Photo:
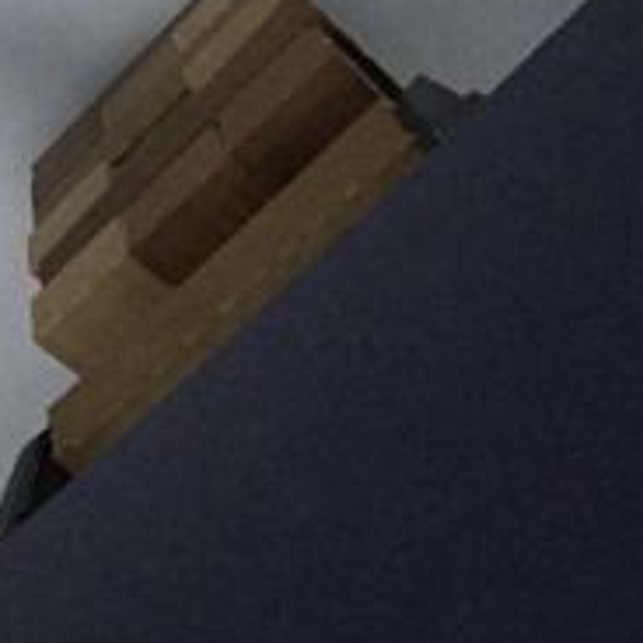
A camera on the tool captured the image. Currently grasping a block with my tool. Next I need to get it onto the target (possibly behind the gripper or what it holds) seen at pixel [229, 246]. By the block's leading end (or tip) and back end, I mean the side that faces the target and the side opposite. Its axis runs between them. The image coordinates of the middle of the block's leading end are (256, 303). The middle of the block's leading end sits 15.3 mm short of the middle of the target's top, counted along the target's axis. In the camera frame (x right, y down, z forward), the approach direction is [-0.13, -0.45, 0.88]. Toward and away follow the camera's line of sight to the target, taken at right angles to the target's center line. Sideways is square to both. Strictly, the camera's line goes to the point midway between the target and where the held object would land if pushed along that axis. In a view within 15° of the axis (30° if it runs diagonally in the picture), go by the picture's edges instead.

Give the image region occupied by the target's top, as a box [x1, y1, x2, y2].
[126, 150, 329, 334]
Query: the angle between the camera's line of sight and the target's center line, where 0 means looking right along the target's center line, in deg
30°
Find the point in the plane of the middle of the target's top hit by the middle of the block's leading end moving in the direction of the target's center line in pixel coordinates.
(236, 253)
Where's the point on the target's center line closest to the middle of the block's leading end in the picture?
(249, 296)
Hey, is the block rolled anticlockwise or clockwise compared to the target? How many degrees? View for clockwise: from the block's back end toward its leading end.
clockwise, 1°
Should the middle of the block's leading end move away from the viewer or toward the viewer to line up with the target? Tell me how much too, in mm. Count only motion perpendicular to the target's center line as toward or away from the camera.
toward, 1.6 mm
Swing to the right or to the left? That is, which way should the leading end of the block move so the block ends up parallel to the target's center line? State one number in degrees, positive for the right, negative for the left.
0
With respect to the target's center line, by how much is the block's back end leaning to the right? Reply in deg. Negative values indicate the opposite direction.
0
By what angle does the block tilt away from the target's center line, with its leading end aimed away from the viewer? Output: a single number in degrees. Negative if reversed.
-1
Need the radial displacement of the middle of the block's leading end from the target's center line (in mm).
1.7 mm
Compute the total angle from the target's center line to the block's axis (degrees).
1°
